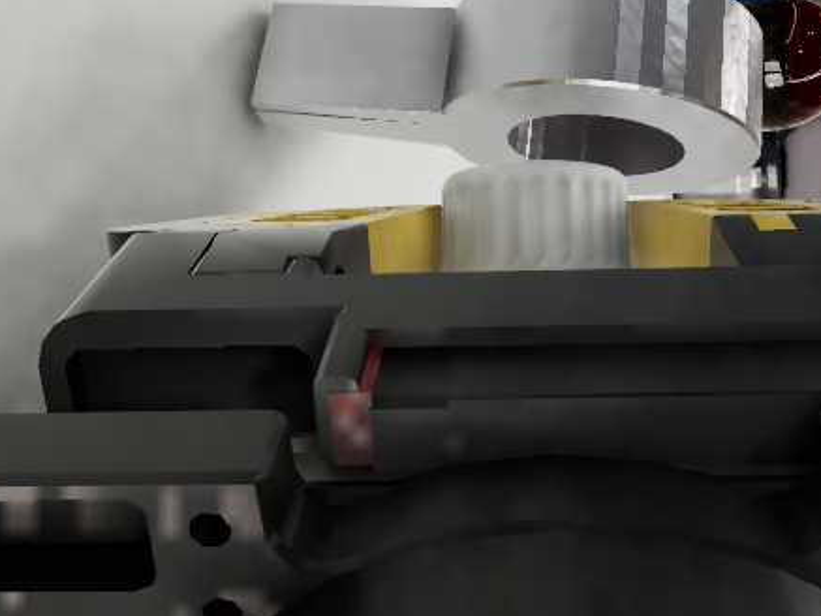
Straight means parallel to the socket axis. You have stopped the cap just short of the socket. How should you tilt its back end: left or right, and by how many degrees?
Left, 7.6°
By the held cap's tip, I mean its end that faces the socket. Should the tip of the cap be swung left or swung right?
It should be swung right.
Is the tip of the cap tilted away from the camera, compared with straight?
No
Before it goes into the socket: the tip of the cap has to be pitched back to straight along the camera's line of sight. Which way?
Away from the lens
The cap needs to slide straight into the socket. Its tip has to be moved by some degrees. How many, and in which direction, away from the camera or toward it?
7.3 degrees, away from the camera.
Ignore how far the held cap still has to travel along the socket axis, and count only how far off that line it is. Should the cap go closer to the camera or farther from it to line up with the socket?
Farther
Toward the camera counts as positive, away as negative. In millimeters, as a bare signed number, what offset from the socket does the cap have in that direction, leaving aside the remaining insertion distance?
11.5
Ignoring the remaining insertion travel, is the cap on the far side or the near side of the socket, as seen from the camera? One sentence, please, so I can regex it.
It is on the near side.
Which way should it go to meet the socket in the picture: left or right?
Right
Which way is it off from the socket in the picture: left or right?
Left
